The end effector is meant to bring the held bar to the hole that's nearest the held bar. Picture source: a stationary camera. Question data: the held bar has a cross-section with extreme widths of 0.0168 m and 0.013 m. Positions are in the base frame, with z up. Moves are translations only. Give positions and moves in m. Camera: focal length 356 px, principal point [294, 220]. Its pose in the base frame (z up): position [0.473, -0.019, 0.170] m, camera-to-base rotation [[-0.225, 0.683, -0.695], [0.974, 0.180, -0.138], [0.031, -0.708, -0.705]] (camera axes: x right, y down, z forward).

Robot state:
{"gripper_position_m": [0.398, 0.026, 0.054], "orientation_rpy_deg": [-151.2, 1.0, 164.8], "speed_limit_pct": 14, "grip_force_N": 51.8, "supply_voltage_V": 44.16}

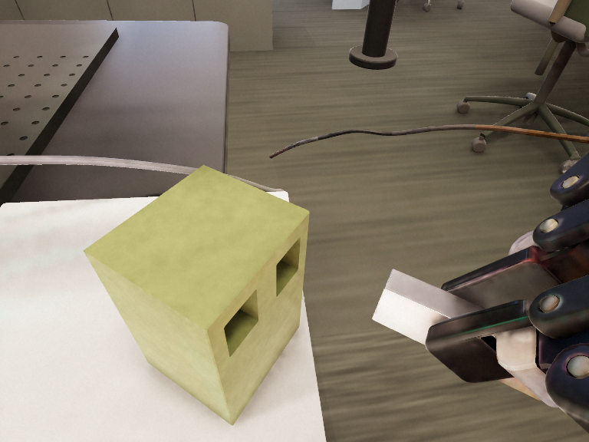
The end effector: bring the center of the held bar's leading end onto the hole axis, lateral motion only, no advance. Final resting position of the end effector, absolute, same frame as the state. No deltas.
[0.407, 0.023, 0.056]

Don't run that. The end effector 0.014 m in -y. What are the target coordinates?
[0.398, 0.012, 0.054]
